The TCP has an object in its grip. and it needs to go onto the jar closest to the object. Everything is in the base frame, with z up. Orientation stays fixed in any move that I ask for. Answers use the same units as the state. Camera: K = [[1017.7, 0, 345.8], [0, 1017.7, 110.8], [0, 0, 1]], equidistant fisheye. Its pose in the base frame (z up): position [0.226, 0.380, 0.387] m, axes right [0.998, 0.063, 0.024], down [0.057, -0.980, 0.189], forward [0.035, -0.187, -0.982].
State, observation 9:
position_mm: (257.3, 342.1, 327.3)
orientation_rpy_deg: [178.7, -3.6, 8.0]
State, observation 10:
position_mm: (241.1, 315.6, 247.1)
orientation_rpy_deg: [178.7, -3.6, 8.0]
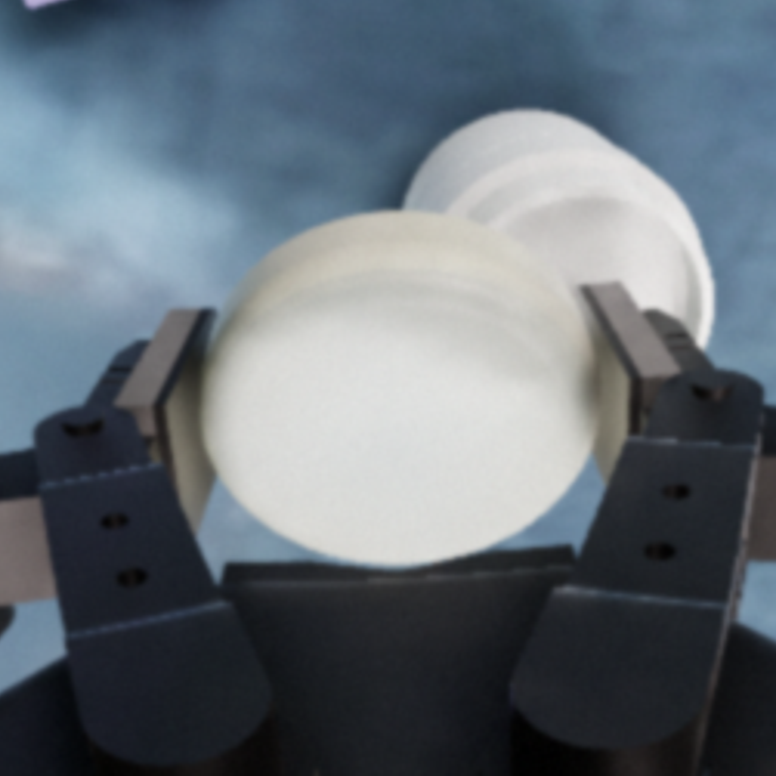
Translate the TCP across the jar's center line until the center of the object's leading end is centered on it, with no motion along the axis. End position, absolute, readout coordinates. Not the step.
(268.8, 321.9, 247.1)
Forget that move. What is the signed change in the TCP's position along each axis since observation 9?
(-16.2, -26.5, -80.2)
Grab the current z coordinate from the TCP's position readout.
247.1
